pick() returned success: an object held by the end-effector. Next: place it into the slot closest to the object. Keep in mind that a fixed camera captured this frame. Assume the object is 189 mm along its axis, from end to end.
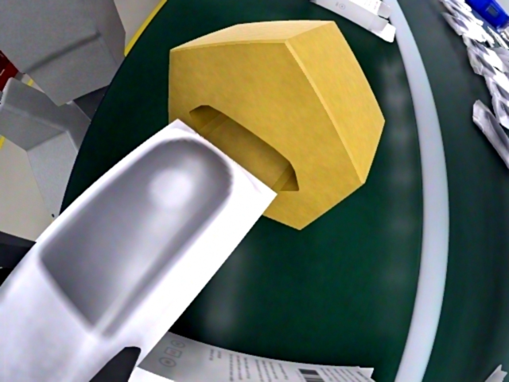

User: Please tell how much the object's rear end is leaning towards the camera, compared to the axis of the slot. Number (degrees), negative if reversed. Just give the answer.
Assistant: 1.2
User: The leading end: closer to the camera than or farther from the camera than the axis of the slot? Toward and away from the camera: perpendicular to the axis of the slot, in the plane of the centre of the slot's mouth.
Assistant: farther
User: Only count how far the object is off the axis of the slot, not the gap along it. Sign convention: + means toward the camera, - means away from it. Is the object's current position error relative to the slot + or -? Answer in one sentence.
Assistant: The error is -.
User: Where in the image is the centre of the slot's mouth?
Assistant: (241, 148)
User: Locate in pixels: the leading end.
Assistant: (223, 153)
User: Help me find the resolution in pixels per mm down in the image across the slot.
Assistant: 2.5
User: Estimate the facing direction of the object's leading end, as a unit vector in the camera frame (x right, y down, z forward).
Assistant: [0.55, -0.64, 0.54]
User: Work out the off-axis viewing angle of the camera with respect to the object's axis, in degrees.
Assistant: 56.4°
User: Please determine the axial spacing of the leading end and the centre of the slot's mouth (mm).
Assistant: 3.9 mm
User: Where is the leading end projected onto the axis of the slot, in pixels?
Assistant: (235, 154)
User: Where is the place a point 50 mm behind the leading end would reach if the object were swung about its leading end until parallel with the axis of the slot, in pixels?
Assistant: (134, 246)
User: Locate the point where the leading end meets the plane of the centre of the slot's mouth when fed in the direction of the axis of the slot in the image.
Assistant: (229, 148)
